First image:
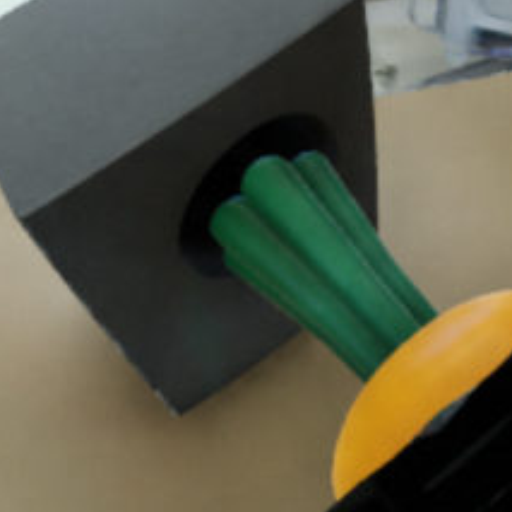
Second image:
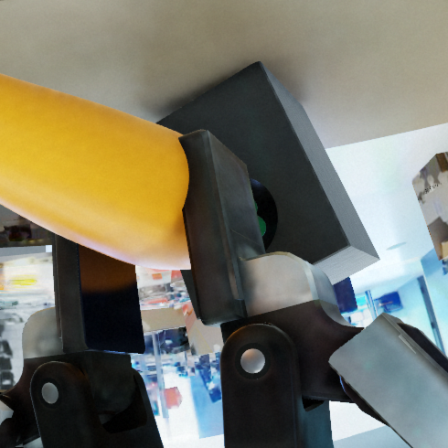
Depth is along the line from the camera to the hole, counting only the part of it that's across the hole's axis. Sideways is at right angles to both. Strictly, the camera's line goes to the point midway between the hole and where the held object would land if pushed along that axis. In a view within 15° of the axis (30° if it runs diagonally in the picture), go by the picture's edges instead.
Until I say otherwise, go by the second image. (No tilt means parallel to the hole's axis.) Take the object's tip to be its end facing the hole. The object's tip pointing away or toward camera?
away
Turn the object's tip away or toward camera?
toward
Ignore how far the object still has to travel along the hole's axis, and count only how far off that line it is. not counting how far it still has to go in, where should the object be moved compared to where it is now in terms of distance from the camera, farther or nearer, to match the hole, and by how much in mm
farther, 3.0 mm
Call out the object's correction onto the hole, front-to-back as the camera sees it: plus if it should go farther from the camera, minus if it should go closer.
+3.0 mm
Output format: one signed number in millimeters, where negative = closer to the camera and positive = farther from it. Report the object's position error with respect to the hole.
-3.0
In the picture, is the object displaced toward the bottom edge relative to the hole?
Yes
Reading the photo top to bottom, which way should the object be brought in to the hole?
Toward the top
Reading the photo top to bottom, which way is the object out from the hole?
Toward the bottom
